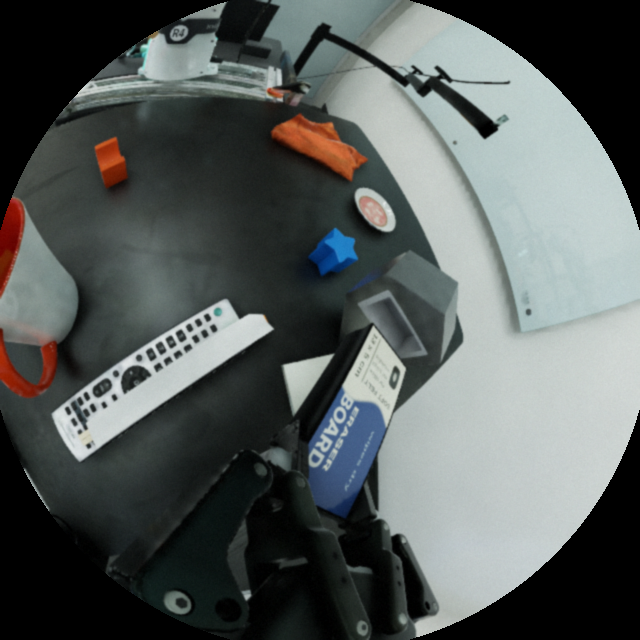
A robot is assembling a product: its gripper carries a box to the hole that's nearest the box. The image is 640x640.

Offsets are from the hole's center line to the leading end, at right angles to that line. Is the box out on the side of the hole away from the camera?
Yes

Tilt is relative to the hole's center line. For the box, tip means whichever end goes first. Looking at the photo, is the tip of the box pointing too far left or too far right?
It's pointing too far left.

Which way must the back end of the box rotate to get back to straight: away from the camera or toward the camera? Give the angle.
Away from the camera, 10°

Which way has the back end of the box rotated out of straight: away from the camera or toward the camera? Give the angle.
Toward the camera, 10°

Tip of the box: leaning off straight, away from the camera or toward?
Away
